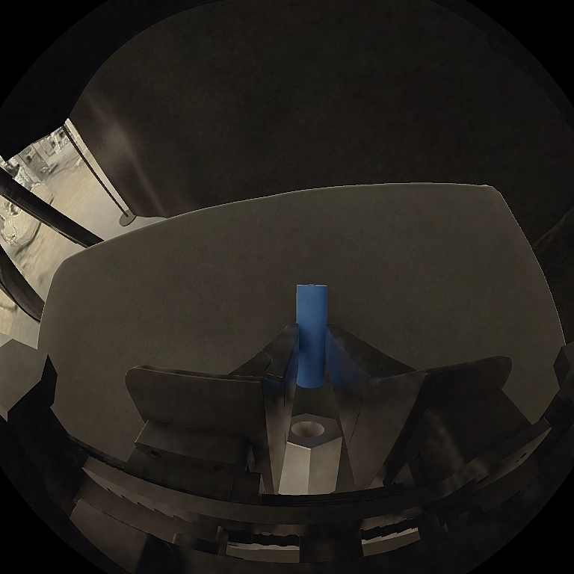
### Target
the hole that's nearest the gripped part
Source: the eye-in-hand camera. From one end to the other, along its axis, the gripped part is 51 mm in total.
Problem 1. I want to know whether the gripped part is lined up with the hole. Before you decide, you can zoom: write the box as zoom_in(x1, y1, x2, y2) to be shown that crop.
zoom_in(210, 250, 410, 450)
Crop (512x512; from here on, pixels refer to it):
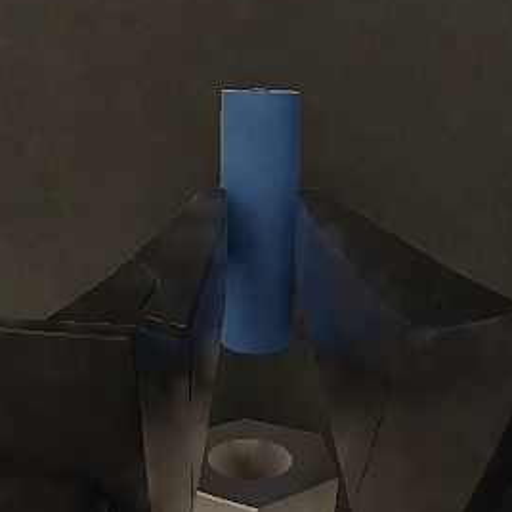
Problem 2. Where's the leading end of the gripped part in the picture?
[255, 342]
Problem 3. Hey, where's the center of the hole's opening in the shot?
[250, 458]
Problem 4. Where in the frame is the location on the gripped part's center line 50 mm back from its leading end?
[261, 93]
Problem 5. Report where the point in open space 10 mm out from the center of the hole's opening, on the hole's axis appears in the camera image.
[252, 415]
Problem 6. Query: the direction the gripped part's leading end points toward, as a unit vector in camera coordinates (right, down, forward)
[0.00, 1.00, 0.05]
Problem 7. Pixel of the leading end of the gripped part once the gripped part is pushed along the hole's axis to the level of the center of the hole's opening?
[252, 436]
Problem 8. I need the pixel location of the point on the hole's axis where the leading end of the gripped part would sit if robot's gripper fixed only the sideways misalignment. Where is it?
[254, 359]
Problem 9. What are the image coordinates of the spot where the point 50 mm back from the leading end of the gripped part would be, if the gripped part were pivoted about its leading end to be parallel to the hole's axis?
[259, 93]
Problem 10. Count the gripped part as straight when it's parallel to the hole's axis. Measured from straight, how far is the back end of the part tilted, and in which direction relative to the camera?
6°, toward the camera
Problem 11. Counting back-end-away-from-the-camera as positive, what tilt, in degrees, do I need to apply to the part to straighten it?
6 degrees
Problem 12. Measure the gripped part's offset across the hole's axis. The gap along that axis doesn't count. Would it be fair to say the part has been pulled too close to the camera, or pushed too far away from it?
pushed
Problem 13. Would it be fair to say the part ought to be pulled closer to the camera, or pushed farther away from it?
pulled
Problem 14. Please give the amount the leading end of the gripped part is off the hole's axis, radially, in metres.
0.009 m
